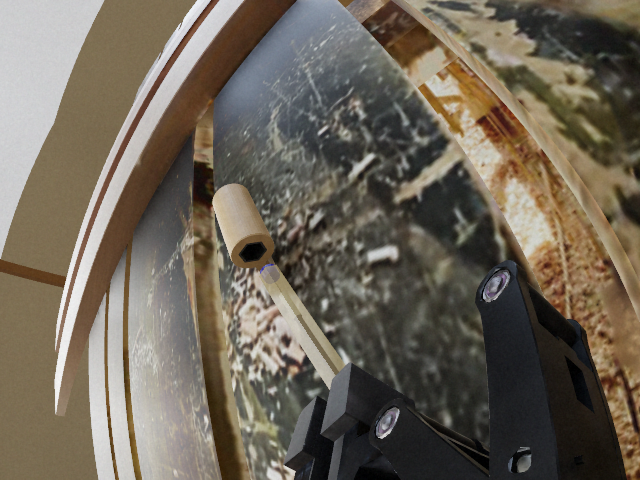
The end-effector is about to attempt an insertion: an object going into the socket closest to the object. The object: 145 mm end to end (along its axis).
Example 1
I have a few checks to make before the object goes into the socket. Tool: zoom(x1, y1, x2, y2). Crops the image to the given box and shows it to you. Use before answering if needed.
zoom(180, 150, 360, 330)
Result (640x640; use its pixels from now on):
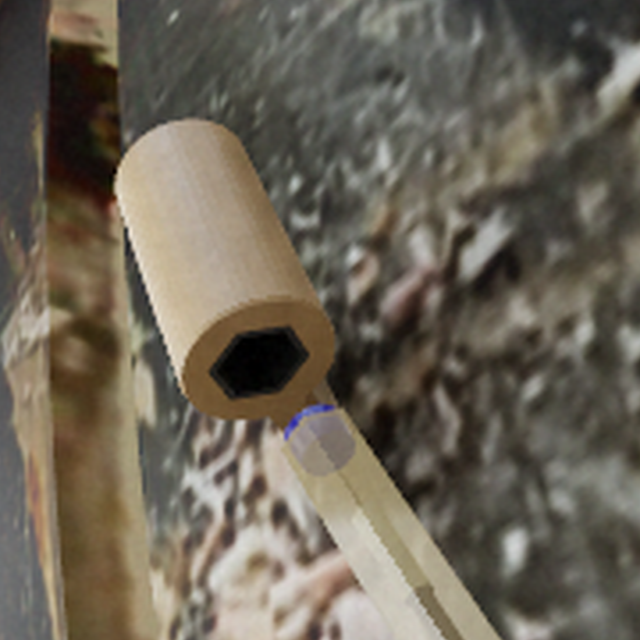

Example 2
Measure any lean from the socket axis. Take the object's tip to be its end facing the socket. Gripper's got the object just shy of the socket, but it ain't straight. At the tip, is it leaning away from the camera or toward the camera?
Away

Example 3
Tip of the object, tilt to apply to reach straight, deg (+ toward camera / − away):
4°

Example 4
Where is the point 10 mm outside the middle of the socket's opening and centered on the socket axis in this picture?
(289, 431)

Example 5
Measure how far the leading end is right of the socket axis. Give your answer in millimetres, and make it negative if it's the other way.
2.2

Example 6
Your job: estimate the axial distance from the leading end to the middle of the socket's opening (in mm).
15.5

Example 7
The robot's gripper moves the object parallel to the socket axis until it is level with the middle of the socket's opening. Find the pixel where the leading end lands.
(262, 317)

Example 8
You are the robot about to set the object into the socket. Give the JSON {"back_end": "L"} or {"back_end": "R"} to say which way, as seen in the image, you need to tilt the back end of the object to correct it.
{"back_end": "L"}

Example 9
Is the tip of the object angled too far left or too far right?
Too far left

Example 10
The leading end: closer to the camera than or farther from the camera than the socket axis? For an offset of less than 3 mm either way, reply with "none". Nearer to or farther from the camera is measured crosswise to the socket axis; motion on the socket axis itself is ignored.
Closer

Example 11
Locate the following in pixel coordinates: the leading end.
(311, 426)

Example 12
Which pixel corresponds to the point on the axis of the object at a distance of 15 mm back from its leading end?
(381, 537)

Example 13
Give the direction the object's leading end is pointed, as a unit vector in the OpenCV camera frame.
[-0.50, -0.57, 0.66]

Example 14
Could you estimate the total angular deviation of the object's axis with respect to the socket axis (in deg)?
6
